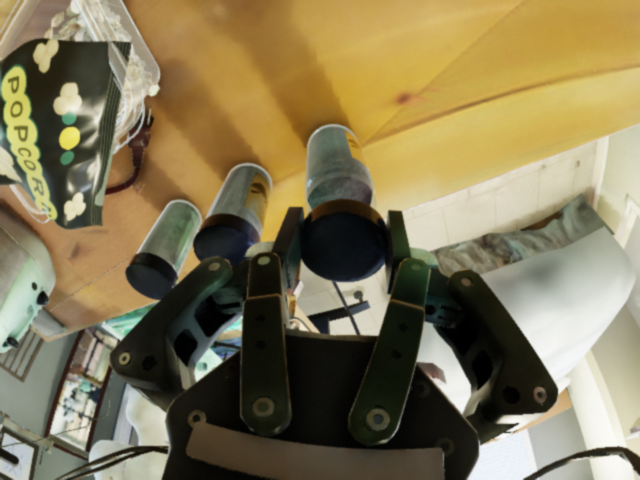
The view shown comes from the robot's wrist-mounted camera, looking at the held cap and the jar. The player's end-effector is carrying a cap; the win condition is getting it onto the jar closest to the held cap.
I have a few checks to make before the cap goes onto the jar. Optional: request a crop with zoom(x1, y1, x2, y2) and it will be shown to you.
zoom(270, 150, 410, 290)
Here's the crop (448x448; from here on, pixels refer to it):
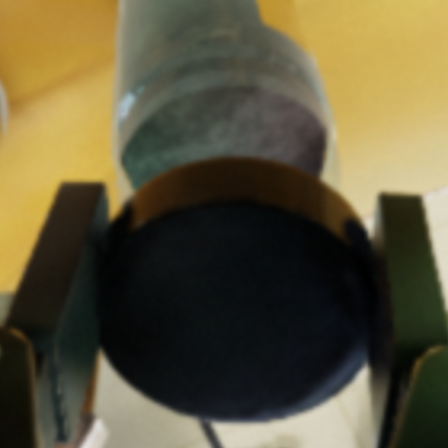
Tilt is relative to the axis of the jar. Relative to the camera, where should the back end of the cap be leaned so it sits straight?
Away from the camera
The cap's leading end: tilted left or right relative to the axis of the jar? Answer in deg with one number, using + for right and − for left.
7
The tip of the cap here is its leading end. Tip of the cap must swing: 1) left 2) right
1
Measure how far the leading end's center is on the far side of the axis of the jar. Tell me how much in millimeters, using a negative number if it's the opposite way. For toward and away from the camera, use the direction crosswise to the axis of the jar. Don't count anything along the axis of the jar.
5.2
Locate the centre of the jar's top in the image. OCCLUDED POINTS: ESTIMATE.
(226, 158)
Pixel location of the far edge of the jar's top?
(237, 238)
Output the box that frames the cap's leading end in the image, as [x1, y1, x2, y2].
[101, 154, 375, 372]
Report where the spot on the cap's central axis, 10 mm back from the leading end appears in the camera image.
(235, 314)
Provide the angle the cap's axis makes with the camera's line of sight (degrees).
38 deg
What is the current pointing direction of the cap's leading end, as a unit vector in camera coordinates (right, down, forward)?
[0.10, -0.63, 0.77]
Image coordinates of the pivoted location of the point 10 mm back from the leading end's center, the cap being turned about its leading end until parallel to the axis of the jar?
(243, 315)
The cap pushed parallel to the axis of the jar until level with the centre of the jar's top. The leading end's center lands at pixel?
(225, 183)
